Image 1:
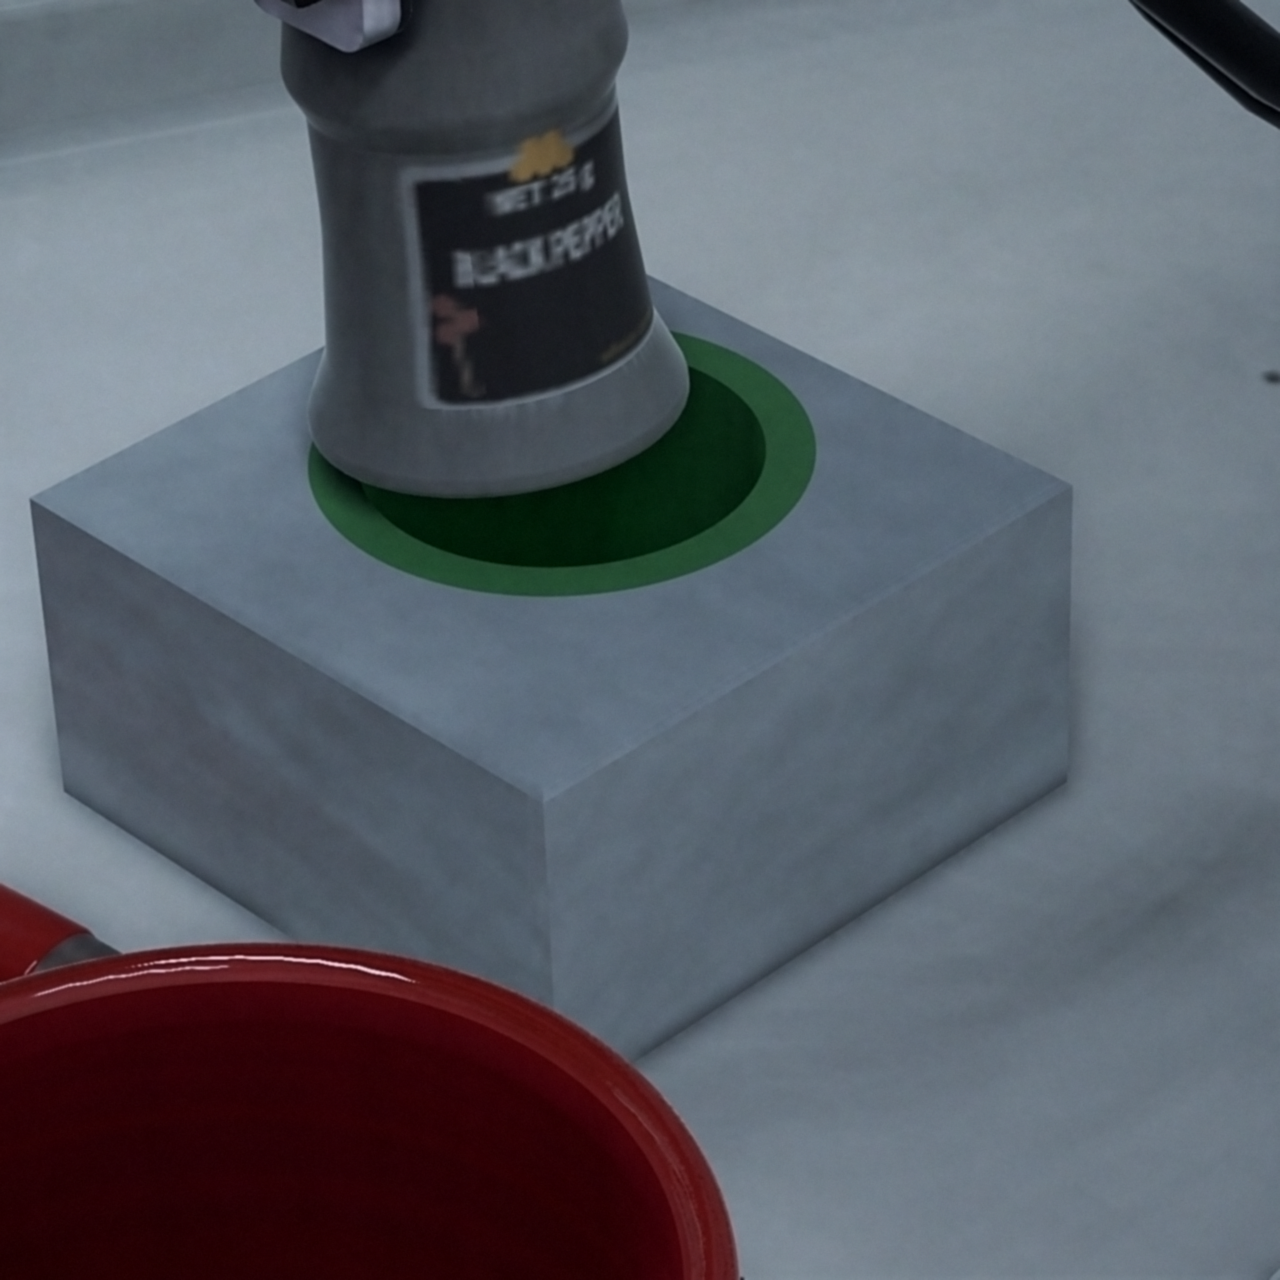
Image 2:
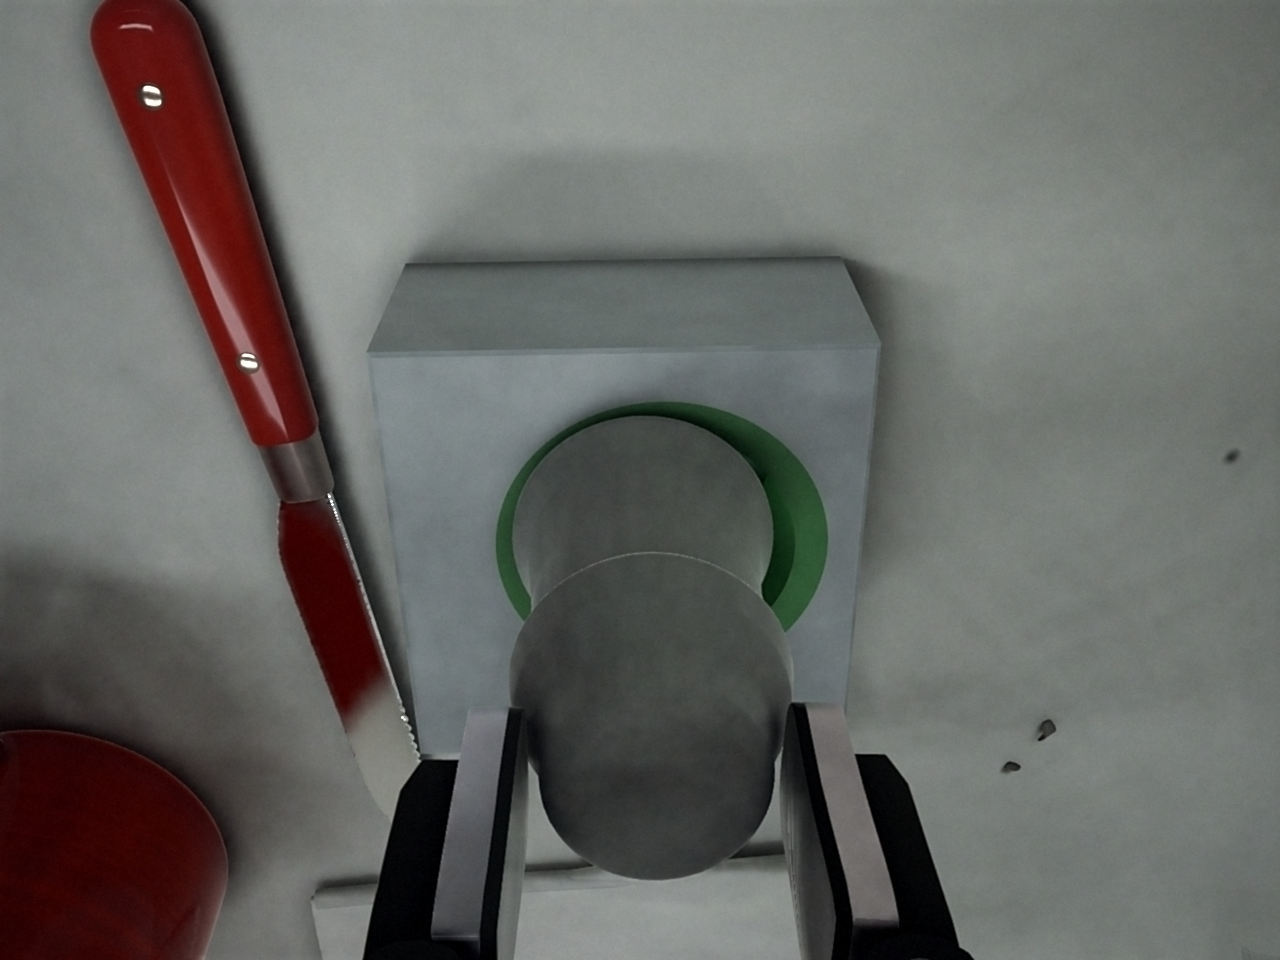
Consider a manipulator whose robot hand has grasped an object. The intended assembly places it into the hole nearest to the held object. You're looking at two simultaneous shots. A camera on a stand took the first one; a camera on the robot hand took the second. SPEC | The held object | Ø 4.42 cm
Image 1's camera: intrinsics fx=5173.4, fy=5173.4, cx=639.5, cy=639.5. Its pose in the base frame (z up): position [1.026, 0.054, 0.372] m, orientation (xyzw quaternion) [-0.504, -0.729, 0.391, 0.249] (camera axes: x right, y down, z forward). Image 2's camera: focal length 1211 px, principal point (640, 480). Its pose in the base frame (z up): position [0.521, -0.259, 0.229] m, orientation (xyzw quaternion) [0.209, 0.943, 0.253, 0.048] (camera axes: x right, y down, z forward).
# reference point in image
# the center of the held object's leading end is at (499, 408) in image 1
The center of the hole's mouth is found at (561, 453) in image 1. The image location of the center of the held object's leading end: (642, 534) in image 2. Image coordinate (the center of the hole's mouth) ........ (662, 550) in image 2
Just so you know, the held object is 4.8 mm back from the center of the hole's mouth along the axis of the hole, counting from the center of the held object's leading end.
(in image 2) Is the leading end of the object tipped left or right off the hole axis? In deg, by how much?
left, 1°
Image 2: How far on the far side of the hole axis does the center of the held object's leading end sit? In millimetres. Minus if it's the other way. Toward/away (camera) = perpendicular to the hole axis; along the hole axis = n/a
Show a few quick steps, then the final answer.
Image 2: leading end at (642, 534), hole at (662, 550)
Image 1: leading end at (499, 408), hole at (561, 453)
Let g be the gap along the axis, d the offset away from image 2's camera, and s the offset to the right in image 2
s ≈ -3.2 mm
In image 2 it looks -2.9 mm out along the axis: 0.55 g + 0.84 d + 0.01 s = -2.9
In image 1 it looks 5.5 mm out along the axis: 0.84 g - 0.39 d + 0.37 s = 5.5
Solving: g = 4.9 mm, d = -6.6 mm
Answer: -6.6
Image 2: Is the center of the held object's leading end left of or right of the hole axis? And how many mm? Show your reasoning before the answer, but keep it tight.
Leading end at (642, 534), hole at (662, 550)
Gap along the axis ≈ 4.8 mm
Pushed straight in, it lands at (642, 519)
Its miss has a component of 18.3 px left
Scale that way ≈ 5.67 px/mm
Offset = 18.3 / 5.67 = 3.2 mm
Answer: left, 3.2 mm
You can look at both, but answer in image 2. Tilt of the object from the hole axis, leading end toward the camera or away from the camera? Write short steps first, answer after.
Leading end at (642, 534)
50 mm back along its center line: (652, 700)
If it were straight, that would be at (649, 732)
The difference has a component of 29.8 px toward the camera
At about 5.72 px/mm, that's 29.8 / 5.72 = 5.2 mm
Its tail end leans asin(5.2 / 50) = 6° that way, so its leading end points away from the camera
Answer: away
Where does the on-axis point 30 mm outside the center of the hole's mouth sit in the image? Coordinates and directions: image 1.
(551, 229)
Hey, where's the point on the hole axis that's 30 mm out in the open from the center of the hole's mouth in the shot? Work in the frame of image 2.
(667, 656)
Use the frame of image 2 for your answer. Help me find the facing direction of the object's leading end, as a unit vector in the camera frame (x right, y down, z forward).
[-0.02, -0.40, 0.91]
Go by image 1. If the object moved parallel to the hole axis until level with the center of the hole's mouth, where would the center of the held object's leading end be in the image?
(501, 444)
